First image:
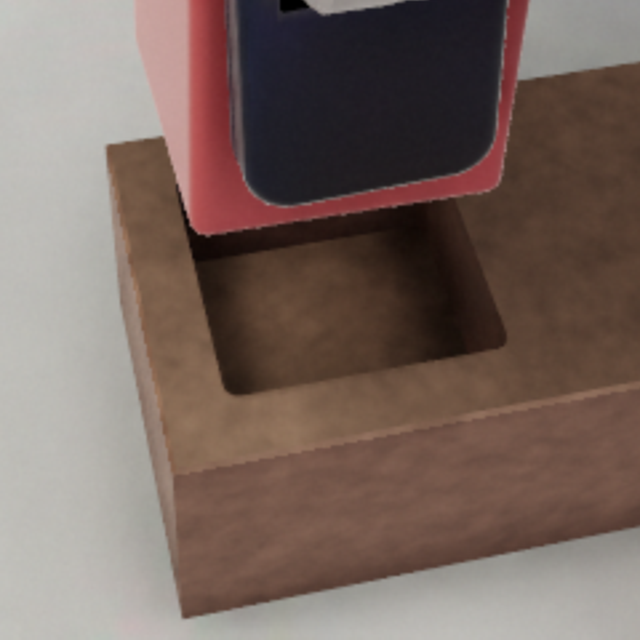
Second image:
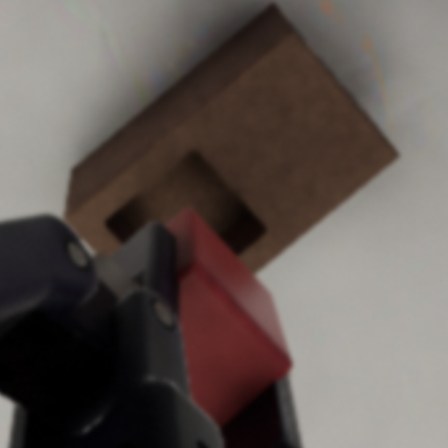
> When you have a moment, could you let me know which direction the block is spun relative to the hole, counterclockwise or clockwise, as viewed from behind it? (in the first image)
Counterclockwise

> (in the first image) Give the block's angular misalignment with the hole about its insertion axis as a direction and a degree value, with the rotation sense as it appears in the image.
anticlockwise 1.5 deg

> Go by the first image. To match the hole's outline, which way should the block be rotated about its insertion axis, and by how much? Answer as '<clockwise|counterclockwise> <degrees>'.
clockwise 1.5

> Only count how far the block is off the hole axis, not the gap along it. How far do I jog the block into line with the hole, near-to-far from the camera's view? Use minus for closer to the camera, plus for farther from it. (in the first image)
+1.8 mm

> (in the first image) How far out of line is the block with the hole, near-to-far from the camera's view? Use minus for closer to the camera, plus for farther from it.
-1.8 mm

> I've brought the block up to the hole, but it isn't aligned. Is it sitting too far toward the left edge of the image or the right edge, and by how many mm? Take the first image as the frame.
The left edge, 3.2 mm

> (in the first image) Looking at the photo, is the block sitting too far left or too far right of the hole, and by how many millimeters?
Too far left, 3.2 mm

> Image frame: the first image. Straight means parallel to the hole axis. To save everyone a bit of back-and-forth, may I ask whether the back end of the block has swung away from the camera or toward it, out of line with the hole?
Away
